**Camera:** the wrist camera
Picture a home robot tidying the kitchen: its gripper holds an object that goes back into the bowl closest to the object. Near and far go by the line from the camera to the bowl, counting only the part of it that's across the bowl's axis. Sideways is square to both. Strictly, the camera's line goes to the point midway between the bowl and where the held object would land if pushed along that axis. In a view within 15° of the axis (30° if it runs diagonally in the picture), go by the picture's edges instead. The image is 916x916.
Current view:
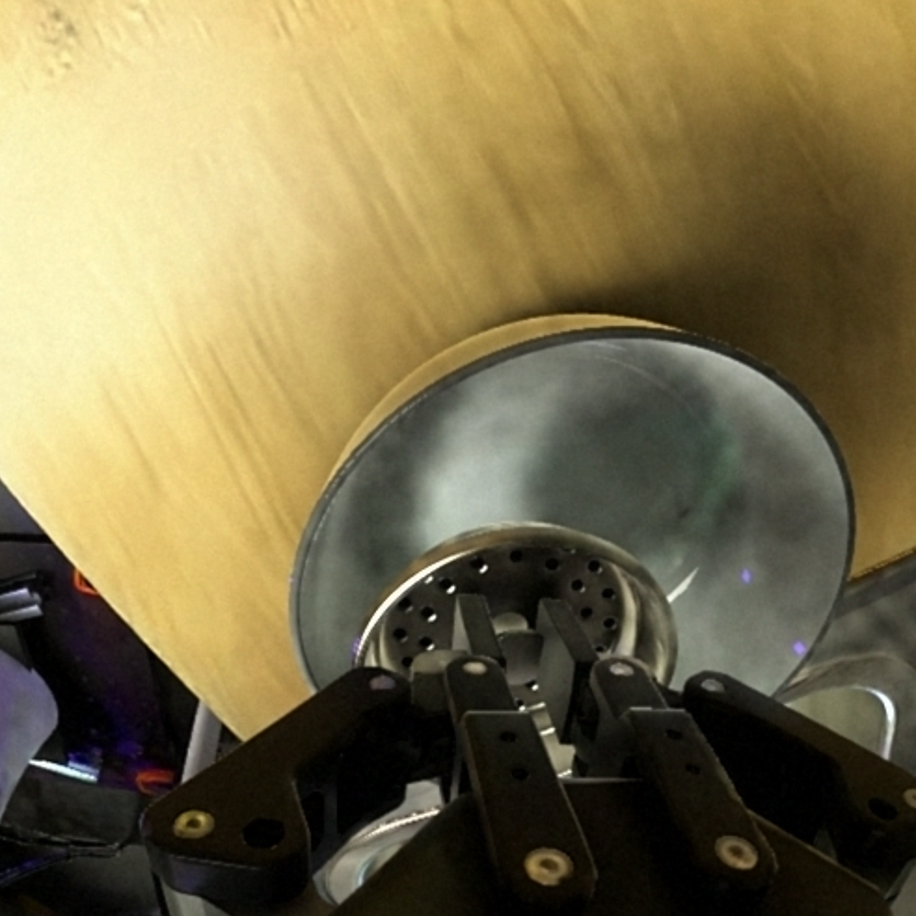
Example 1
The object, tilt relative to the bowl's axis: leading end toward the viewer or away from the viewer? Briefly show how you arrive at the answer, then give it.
If it were straight, the object would be seen about 43° from end-on
It's seen about 37° from end-on
Its rear end leans 43 - 37 = 6° toward the viewer, so its leading end points away from the viewer
Final answer: Away
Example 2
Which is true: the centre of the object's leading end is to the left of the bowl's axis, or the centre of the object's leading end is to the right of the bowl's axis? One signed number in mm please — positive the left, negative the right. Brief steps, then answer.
Leading end at (506, 626), bowl at (598, 627)
Gap along the axis ≈ 6.5 mm
Pushed straight in, it lands at (502, 611)
Its miss has a component of 86.3 px to the left
Scale that way ≈ 3.49 px/mm
Offset = 86.3 / 3.49 = 24.7 mm
Final answer: 24.7
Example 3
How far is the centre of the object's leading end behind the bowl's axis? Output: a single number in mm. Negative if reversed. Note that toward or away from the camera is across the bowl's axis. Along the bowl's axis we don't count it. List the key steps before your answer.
Leading end at (506, 626), bowl at (598, 627)
Gap along the axis ≈ 6.5 mm
Pushed straight in, it lands at (502, 611)
Its miss has a component of 44.6 px toward the viewer
Scale that way ≈ 2.56 px/mm
Offset = 44.6 / 2.56 = 17.4 mm
Final answer: -17.4
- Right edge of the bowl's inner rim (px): (851, 540)
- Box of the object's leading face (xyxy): [385, 519, 622, 713]
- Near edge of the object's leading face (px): (467, 526)
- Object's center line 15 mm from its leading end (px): (514, 661)
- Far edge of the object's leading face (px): (536, 707)
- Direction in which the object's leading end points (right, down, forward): [0.00, -0.57, 0.82]
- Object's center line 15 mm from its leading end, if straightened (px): (515, 665)
